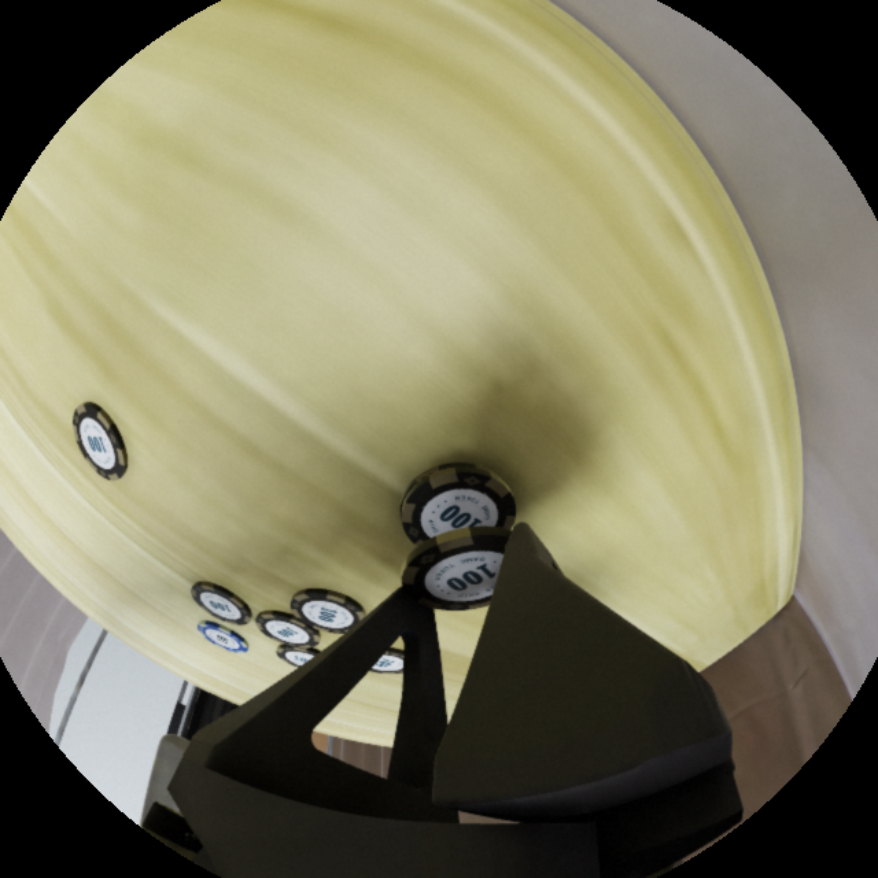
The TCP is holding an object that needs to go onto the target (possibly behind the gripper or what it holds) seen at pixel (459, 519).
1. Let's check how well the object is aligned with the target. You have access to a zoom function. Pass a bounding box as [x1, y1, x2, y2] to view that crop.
[350, 410, 580, 640]
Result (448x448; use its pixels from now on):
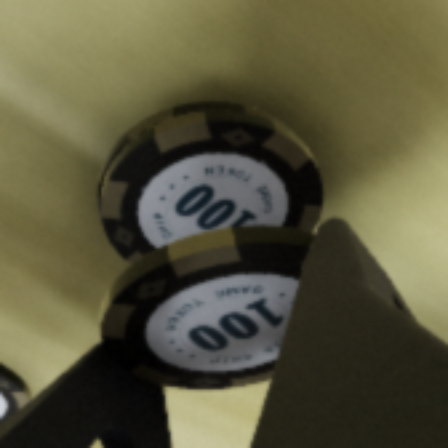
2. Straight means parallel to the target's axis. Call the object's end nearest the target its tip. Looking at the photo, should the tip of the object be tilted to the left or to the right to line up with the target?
To the right.
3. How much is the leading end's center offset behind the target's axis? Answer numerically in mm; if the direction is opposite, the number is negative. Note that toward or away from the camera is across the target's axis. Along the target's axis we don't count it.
0
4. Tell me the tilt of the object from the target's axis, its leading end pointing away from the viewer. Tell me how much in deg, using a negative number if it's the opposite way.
-5
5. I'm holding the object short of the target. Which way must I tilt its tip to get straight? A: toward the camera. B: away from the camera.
B
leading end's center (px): (232, 311)
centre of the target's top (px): (213, 213)
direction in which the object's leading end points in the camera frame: [-0.09, -0.54, 0.83]
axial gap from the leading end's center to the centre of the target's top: 22 mm
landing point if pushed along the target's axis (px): (218, 214)
